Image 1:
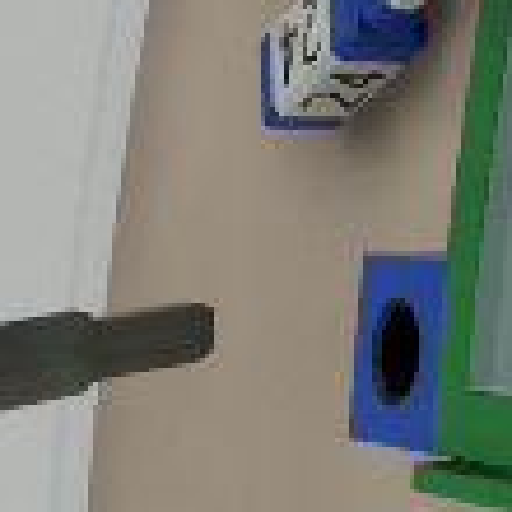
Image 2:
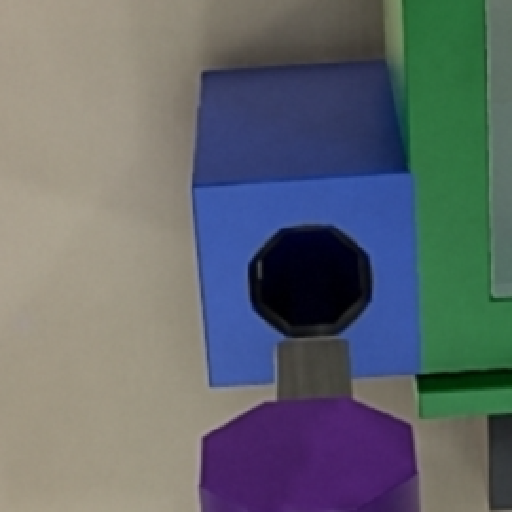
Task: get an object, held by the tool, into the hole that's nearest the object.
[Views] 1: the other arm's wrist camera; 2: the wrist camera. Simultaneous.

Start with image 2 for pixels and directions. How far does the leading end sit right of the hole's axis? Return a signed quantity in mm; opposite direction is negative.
-0.3

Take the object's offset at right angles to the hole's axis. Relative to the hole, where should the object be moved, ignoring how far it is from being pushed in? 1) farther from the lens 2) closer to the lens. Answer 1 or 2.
1

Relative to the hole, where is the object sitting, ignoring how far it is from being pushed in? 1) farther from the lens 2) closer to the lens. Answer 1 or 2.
2

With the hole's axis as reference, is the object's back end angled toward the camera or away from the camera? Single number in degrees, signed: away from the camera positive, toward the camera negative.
4

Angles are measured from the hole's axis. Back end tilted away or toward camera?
away
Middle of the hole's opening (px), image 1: (394, 351)
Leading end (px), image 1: (206, 328)
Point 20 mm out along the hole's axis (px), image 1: (287, 360)
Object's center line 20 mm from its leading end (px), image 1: (89, 349)
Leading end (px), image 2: (312, 360)
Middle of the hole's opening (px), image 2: (310, 282)
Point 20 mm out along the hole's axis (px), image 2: (314, 348)
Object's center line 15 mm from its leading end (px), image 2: (316, 430)
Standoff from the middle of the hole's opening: 34.9 mm
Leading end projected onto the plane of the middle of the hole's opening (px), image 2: (305, 243)
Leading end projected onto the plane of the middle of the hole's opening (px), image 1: (397, 315)

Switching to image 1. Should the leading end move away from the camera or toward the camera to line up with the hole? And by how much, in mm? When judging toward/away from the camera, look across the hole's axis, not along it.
0.2 mm away
